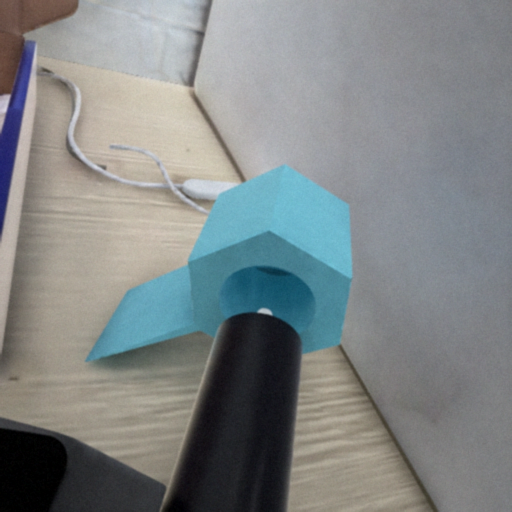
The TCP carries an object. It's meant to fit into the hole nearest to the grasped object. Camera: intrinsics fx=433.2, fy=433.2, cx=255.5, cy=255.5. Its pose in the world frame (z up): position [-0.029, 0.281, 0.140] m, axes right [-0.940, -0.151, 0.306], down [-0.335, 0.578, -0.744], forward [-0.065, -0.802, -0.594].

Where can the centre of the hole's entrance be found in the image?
(266, 305)
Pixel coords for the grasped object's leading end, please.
(264, 313)
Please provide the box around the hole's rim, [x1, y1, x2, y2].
[218, 265, 316, 339]
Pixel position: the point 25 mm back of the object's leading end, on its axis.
(250, 383)
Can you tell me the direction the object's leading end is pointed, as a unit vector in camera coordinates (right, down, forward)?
[0.15, -0.59, 0.79]
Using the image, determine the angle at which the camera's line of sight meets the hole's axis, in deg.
42.7
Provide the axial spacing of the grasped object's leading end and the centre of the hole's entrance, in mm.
1.1
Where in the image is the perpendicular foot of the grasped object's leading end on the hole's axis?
(266, 307)
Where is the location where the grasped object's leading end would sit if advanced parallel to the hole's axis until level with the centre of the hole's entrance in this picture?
(265, 311)
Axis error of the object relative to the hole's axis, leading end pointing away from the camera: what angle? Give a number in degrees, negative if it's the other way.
-0.7
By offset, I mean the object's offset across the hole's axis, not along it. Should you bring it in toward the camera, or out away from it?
In toward the camera
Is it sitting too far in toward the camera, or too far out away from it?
Too far out away from it
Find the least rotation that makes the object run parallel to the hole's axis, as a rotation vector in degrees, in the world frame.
[1, 0, 0]
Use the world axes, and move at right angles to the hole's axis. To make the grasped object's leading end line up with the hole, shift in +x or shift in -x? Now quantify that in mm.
0.5 mm +x
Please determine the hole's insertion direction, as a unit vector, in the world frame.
[0.00, -1.00, 0.00]
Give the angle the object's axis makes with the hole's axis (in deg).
0.7
